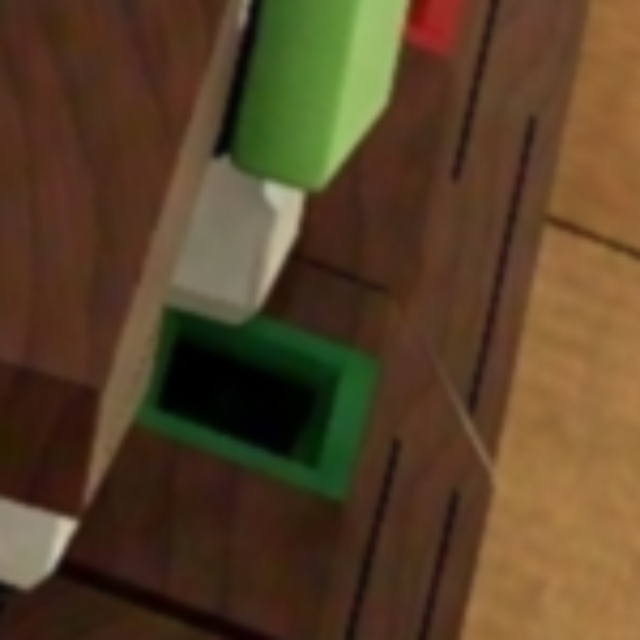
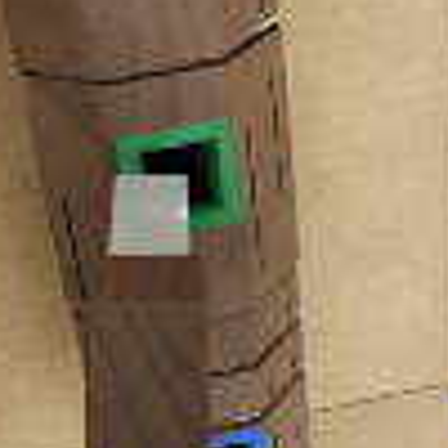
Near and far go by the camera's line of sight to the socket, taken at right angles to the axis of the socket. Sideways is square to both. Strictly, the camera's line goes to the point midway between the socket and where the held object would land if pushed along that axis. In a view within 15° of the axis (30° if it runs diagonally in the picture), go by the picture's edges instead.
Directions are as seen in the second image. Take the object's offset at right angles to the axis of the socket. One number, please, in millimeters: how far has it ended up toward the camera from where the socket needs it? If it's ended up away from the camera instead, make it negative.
+3 mm
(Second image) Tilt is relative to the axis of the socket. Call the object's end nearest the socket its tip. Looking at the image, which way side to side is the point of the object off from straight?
Right
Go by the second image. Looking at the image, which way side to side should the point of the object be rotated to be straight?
Left
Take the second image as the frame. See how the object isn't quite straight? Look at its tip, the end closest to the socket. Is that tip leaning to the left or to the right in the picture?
Right
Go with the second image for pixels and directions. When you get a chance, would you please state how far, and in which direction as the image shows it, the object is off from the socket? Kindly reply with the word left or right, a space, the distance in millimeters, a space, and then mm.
left 6 mm
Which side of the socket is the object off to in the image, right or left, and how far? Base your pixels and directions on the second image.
Left, 6 mm
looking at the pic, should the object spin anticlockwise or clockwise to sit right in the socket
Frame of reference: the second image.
anticlockwise
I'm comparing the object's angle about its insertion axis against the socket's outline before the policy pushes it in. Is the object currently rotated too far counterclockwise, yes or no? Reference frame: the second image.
No.
